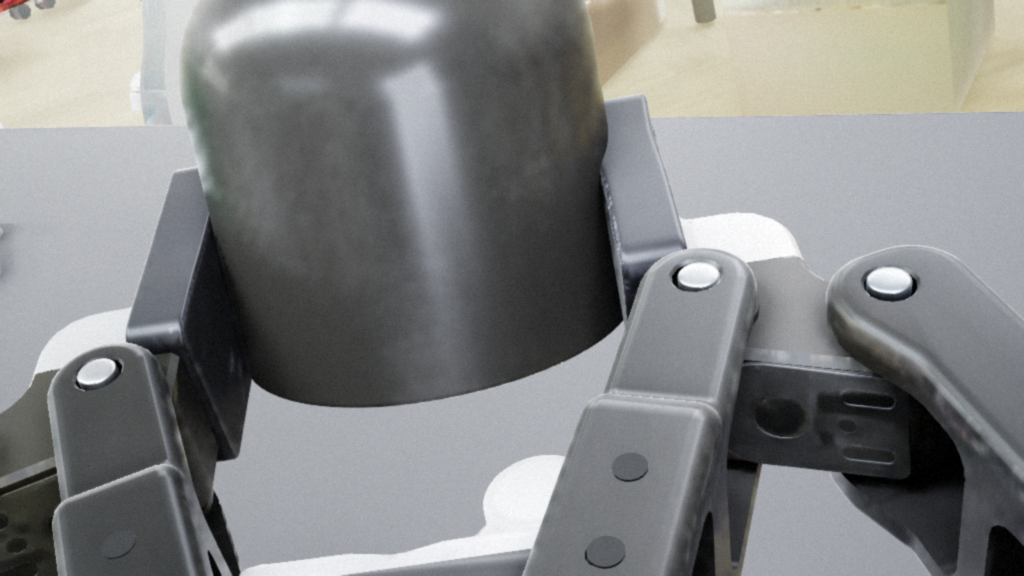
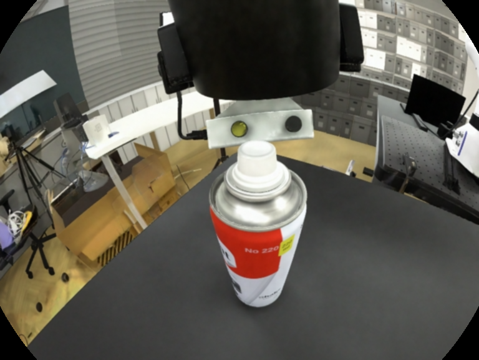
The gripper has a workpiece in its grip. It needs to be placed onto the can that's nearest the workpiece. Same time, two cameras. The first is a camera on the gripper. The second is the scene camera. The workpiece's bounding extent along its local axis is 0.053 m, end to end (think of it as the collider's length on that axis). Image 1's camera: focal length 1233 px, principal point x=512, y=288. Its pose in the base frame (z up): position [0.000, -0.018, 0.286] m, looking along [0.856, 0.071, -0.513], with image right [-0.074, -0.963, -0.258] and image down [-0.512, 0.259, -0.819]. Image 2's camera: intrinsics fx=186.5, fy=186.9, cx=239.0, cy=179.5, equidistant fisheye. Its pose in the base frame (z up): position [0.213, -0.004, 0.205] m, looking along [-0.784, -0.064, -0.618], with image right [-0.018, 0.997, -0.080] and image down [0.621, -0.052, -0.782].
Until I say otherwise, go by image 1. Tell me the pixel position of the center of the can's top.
x=534, y=489
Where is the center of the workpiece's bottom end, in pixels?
x=440, y=321
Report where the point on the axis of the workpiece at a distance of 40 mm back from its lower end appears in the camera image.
x=381, y=25
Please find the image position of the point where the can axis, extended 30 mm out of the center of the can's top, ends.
x=480, y=328
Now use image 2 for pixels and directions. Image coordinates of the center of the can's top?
x=256, y=147
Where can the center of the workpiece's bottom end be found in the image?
x=265, y=69
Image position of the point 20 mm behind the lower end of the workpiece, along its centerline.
x=257, y=17
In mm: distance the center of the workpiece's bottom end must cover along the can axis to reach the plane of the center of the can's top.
33 mm
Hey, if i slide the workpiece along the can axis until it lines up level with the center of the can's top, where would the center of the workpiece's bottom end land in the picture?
x=267, y=146
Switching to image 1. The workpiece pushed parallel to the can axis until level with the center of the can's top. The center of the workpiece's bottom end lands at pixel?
x=504, y=499
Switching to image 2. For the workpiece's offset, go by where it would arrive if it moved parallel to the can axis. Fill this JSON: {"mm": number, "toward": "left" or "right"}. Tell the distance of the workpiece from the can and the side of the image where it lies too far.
{"mm": 5, "toward": "right"}
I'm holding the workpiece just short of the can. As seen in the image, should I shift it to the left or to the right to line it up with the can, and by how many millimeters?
To the left, 5 mm
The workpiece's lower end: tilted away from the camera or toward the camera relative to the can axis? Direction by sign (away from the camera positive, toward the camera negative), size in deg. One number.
13
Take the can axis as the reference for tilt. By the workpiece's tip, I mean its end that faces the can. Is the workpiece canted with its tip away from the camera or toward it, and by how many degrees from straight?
Tip away from the camera, 13°
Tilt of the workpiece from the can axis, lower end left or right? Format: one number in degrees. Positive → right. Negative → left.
5
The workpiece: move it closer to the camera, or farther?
Closer
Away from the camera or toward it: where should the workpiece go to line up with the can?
Toward it
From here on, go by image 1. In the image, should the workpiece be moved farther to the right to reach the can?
Yes
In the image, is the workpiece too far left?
Yes
